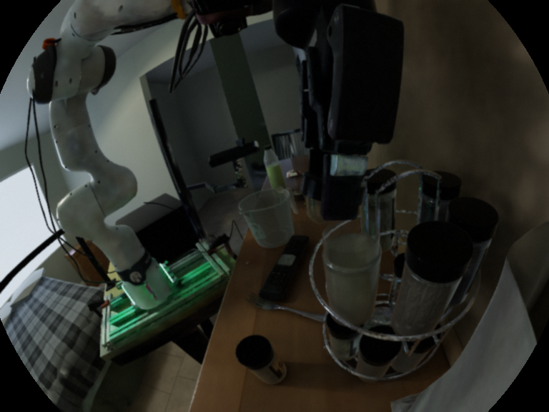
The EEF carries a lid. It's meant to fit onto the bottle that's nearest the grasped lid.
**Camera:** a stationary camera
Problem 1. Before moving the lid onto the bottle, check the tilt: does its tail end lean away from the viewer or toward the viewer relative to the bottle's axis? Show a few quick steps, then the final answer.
Lower end at [331, 195]
10 mm back along its center line: [334, 181]
If it were straight, that would be at [329, 182]
The difference has a component of 1.0 px away from the viewer
At about 0.53 px/mm, that's 1.0 / 0.53 = 1.9 mm
Its tail end leans asin(1.9 / 10) = 11° that way, so its lower end points toward the viewer
=> away

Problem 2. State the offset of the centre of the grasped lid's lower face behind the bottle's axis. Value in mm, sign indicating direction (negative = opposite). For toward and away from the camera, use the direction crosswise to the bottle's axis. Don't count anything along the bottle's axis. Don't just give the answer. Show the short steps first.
Lower end at [331, 195], bottle at [351, 248]
Gap along the axis ≈ 34.0 mm
Pushed straight on, it lands at [336, 235]
Its miss has a component of 15.3 px away from the viewer
Scale that way ≈ 0.83 px/mm
Offset = 15.3 / 0.83 = 18.4 mm
=> 18.4

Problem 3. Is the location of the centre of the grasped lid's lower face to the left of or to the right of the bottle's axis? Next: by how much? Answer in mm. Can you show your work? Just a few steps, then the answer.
Lower end at [331, 195], bottle at [351, 248]
Gap along the axis ≈ 34.0 mm
Pushed straight on, it lands at [336, 235]
Its miss has a component of 13.4 px to the left
Scale that way ≈ 1.33 px/mm
Offset = 13.4 / 1.33 = 10.1 mm
=> left, 10.1 mm

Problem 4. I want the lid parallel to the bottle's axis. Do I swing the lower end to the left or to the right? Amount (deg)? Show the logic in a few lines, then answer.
Lower end at [331, 195]
10 mm back along its center line: [334, 181]
If it were straight, that would be at [329, 182]
The difference has a component of 4.8 px to the right
At about 1.45 px/mm, that's 4.8 / 1.45 = 3.3 mm
Its tail end leans asin(3.3 / 10) = 19° that way, so its lower end points to the left
=> right, 19°

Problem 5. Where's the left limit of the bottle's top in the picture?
[321, 251]

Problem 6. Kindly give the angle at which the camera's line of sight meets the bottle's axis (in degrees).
50°

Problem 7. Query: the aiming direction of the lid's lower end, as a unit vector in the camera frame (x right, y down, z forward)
[-0.12, 0.94, 0.32]

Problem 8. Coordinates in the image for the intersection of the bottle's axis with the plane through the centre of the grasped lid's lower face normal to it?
[348, 206]
